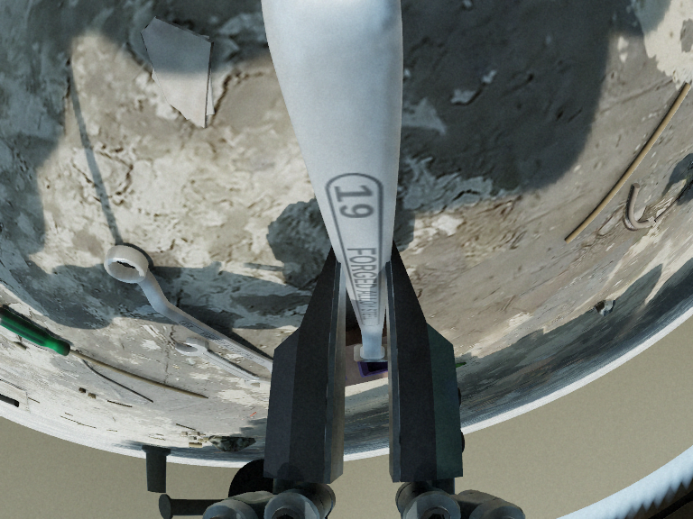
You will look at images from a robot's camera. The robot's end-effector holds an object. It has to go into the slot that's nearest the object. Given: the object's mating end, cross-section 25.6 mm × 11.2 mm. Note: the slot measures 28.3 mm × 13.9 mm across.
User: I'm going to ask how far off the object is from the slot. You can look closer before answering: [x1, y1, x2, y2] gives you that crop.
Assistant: [330, 310, 430, 410]
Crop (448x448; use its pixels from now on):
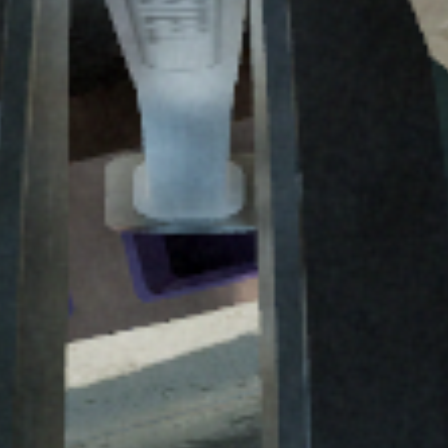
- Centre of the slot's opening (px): [215, 242]
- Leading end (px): [190, 200]
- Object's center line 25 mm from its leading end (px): [188, 186]
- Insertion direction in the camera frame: [0.22, 0.26, 0.94]
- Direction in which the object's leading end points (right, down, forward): [0.09, 0.38, 0.92]
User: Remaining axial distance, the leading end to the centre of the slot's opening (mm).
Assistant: Unclear from nearly end-on: about 16 to 42 mm. A side view would settle it.
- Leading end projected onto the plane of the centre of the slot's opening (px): [207, 194]
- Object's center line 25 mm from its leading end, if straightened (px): [165, 208]
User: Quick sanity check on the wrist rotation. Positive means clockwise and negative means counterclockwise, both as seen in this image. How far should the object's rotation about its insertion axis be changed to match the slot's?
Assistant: -13.4°
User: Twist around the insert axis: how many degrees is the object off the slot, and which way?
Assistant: 13.4°, clockwise
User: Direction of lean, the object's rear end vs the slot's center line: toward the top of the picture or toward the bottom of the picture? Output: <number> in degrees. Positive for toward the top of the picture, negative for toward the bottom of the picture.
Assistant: 7.3
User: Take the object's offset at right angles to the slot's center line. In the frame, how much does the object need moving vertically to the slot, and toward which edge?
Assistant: 8.7 mm, toward the bottom edge
